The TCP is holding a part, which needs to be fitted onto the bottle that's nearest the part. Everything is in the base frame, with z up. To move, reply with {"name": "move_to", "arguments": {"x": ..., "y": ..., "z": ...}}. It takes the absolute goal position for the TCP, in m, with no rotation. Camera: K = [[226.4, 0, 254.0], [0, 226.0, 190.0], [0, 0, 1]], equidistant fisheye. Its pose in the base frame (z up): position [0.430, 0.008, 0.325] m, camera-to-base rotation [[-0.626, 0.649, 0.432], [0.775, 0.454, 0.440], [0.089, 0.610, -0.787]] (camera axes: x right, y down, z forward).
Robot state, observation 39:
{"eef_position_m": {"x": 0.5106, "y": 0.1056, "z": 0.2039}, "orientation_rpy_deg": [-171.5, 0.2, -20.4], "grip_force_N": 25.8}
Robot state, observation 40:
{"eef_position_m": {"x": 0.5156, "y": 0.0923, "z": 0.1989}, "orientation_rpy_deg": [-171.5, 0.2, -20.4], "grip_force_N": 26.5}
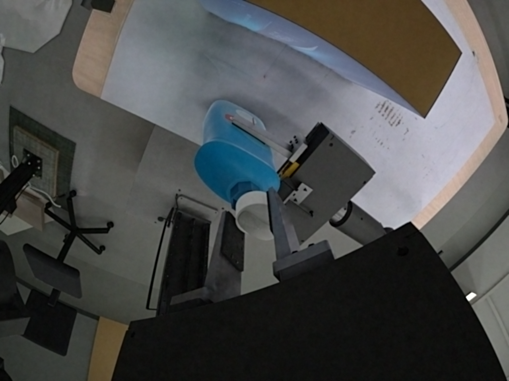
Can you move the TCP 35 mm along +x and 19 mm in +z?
{"name": "move_to", "arguments": {"x": 0.5506, "y": 0.0923, "z": 0.2179}}

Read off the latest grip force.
26.5 N
